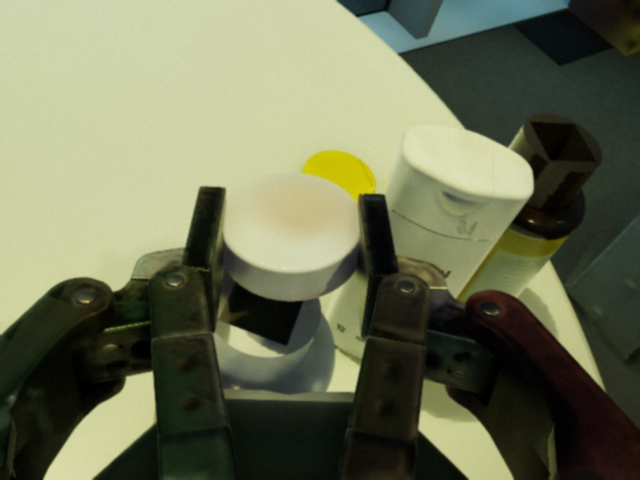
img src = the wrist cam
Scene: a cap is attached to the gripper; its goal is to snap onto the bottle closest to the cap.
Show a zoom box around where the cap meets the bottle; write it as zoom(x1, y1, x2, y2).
zoom(140, 130, 380, 370)
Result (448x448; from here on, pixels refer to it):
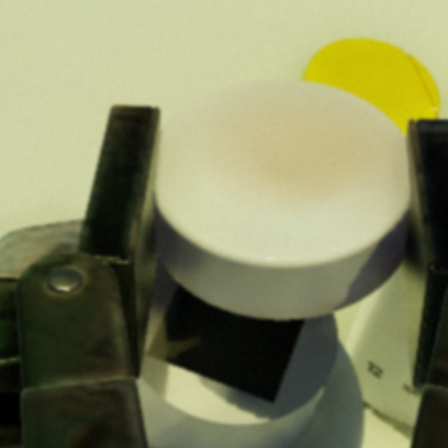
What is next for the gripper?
Swing the cap's top 11.9 degrees right and 3.5 degrees toward the camera, pivoting on its lower end. Move the cap 2.3 mm left and 9.8 mm toward the camera. Then guide it straight on.
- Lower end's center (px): (281, 220)
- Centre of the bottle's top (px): (232, 325)
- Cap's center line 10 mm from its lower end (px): (282, 174)
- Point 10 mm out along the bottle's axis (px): (243, 290)
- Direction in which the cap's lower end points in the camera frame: [-0.04, 0.70, 0.71]
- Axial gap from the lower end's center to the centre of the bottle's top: 16.9 mm
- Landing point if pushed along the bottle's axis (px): (261, 282)
